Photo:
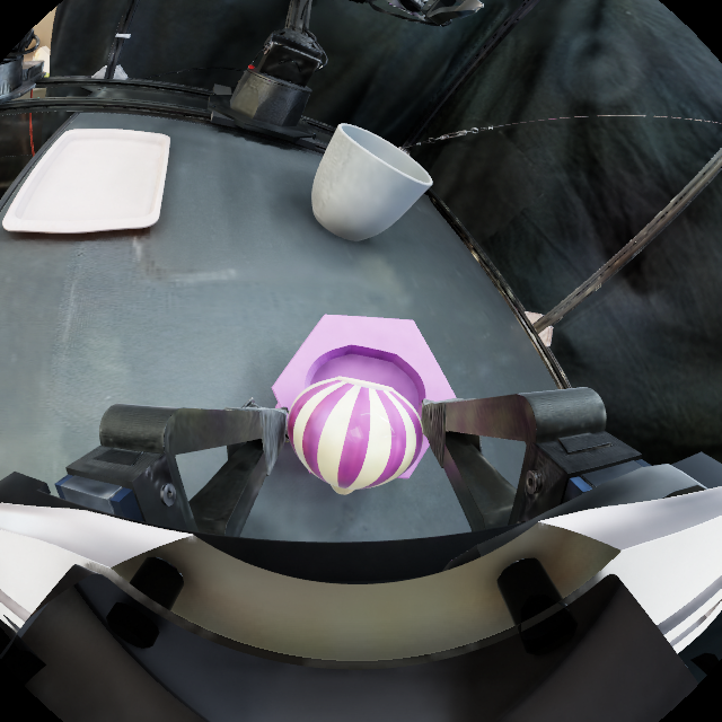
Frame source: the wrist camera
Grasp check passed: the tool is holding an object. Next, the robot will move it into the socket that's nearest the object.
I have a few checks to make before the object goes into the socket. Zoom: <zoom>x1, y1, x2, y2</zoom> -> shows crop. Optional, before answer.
<zoom>240, 310, 510, 580</zoom>
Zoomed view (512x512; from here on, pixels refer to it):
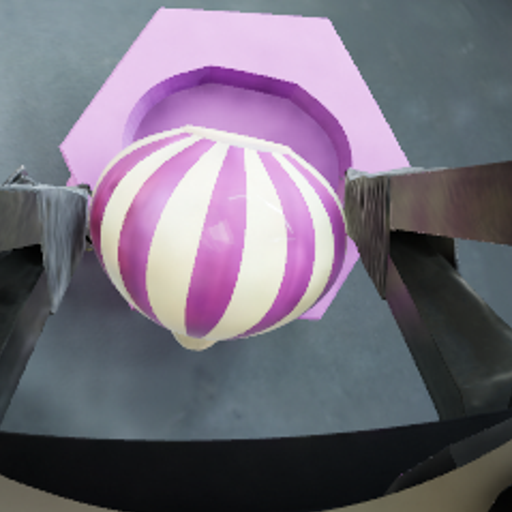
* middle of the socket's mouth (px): (236, 159)
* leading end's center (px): (217, 229)
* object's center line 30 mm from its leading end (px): (216, 273)
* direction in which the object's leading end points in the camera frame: [-0.01, -0.04, 1.00]

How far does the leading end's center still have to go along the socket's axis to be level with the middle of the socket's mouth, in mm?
Can't tell exactly from nearly end-on: about 10 to 27 mm. A side view would help.
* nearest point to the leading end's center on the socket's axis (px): (241, 144)
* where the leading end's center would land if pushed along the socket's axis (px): (216, 232)

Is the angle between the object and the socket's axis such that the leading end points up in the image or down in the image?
up

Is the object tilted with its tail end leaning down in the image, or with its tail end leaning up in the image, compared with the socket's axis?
down

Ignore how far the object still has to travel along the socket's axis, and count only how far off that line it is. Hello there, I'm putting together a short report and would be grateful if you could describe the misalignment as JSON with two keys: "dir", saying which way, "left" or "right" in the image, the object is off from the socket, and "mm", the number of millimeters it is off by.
{"dir": "left", "mm": 5.3}

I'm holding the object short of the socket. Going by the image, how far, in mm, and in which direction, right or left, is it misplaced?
5.3 mm, left

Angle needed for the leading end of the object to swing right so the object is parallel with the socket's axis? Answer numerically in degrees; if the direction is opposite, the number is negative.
-1

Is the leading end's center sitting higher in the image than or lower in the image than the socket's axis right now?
lower
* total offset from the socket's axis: 19.9 mm
